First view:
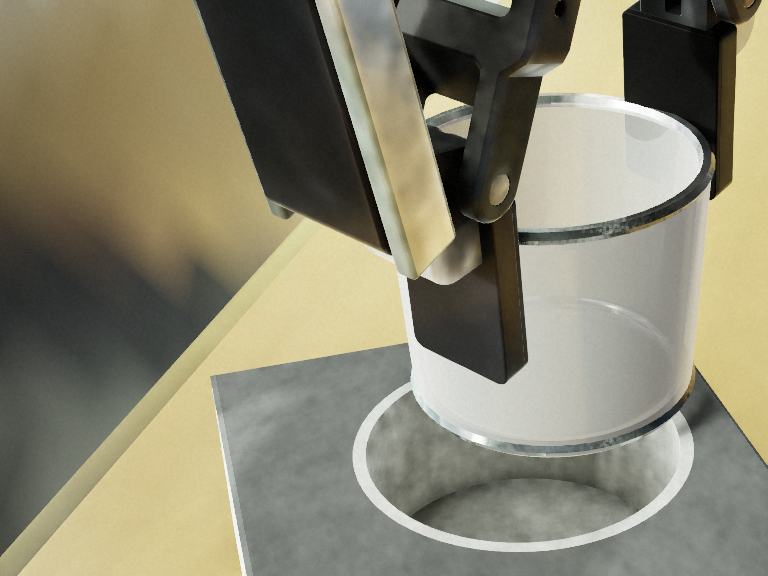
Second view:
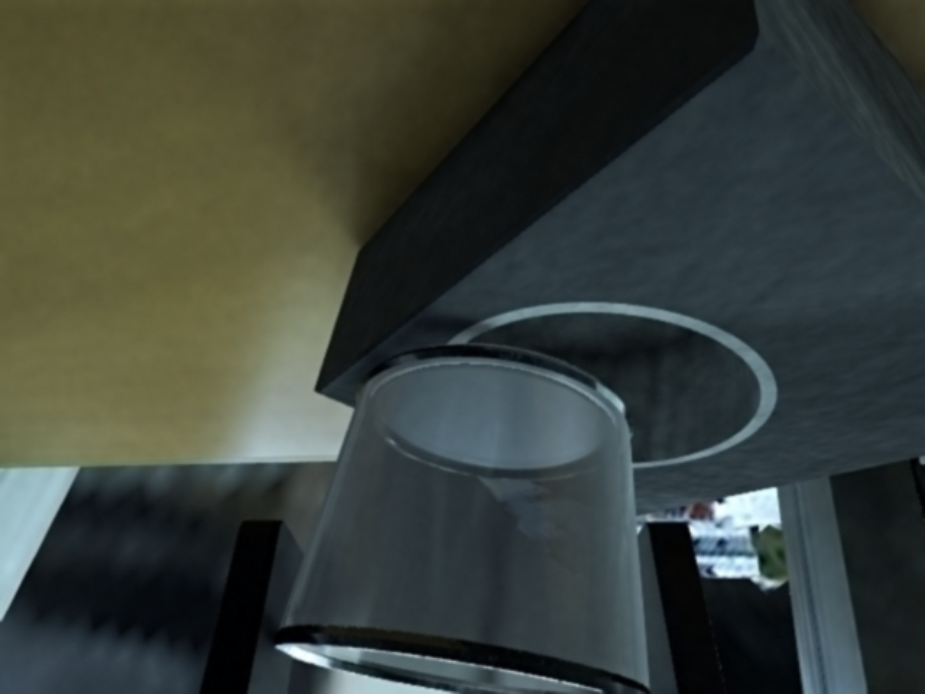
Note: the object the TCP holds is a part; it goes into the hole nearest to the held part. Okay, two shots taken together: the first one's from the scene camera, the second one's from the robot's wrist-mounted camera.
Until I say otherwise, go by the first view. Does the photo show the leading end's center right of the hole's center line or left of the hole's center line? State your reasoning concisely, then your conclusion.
Leading end at (551, 382), hole at (521, 443)
Gap along the axis ≈ 0.9 mm
Pushed straight in, it lands at (551, 385)
Its miss has a component of 32.8 px right
Scale that way ≈ 5.0 px/mm
Offset = 32.8 / 5.0 = 6.6 mm
=> right
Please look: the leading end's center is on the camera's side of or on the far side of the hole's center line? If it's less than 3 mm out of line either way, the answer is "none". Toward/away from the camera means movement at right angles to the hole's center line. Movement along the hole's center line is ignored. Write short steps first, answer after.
The first view: leading end at (551, 382), hole at (521, 443)
The second view: leading end at (492, 411), hole at (592, 402)
Let g be the gap along the axis, d the offset away from the first view's camera, and s the offset to the right in the first view
s ≈ 6.6 mm
In the first view it looks 12.4 mm out along the axis: 0.82 g + 0.57 d - 0.01 s = 12.4
In the second view it looks -20.9 mm across the axis (right is positive): -0.86 d - 0.51 s = -20.9
Solving: g = 1.0 mm, d = 20.4 mm
=> far side
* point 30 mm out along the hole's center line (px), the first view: (515, 311)
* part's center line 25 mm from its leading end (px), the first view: (548, 276)
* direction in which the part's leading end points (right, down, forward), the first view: [0.08, 0.87, 0.49]
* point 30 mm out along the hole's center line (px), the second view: (586, 554)
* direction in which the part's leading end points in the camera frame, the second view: [0.14, -0.83, 0.54]
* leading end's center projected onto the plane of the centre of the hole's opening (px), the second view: (493, 407)
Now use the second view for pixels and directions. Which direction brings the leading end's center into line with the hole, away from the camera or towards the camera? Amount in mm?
6.8 mm towards
